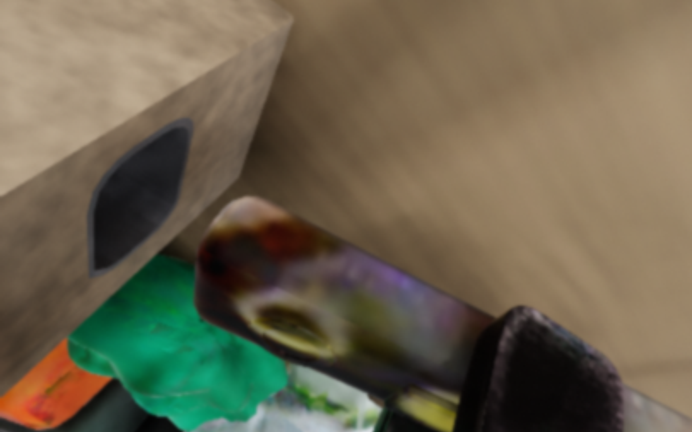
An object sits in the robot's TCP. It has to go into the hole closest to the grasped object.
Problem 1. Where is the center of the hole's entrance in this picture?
x=141, y=201
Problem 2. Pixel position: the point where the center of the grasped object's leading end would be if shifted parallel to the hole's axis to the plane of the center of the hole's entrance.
x=107, y=188
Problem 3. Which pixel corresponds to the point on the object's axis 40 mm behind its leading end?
x=432, y=357
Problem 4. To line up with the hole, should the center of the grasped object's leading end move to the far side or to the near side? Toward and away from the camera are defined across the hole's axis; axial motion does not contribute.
far side
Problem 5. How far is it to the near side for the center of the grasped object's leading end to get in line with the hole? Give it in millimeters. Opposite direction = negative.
-13.9
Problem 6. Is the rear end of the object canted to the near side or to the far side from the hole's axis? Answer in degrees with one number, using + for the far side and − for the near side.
-1.0
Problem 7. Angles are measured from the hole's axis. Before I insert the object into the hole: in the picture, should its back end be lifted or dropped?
Dropped
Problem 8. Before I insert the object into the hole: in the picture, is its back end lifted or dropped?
Lifted
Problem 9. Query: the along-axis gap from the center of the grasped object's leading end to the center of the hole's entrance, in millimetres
16.5 mm
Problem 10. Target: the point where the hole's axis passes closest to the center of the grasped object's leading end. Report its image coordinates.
x=225, y=253
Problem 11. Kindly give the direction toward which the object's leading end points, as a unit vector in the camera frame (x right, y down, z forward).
[-0.86, -0.46, -0.20]
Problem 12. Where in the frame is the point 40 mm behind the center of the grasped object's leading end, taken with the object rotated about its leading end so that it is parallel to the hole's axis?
x=420, y=380
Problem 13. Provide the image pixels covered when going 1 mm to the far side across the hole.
2.1
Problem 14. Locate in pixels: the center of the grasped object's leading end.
x=208, y=250
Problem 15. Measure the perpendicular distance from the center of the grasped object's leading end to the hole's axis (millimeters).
13.9 mm
